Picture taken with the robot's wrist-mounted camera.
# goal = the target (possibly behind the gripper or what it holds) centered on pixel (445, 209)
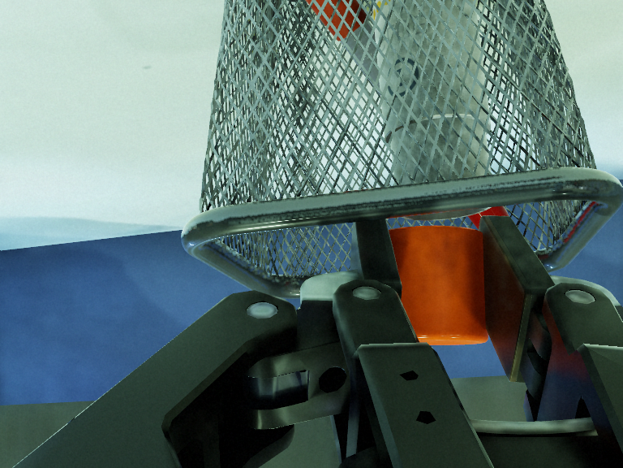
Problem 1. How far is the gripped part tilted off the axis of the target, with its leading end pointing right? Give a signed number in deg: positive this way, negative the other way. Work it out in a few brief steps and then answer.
Leading end at [427, 237]
20 mm back along its center line: [429, 320]
If it were straight, that would be at [436, 319]
The difference has a component of 6.8 px left
At about 4.29 px/mm, that's 6.8 / 4.29 = 1.6 mm
Its tail end leans asin(1.6 / 20) = 5° that way, so its leading end points right
=> +5
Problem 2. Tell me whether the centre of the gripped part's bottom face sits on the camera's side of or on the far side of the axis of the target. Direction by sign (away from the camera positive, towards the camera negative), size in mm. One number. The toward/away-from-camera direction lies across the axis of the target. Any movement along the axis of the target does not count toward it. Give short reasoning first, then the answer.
Leading end at [427, 237], target at [445, 209]
Gap along the axis ≈ 7.1 mm
Pushed straight on, it lands at [424, 209]
Its miss has a component of 2.3 px towards the camera
Scale that way ≈ 1.02 px/mm
Offset = 2.3 / 1.02 = 2.3 mm
=> -2.3
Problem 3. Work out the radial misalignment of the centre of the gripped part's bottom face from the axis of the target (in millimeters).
5.4
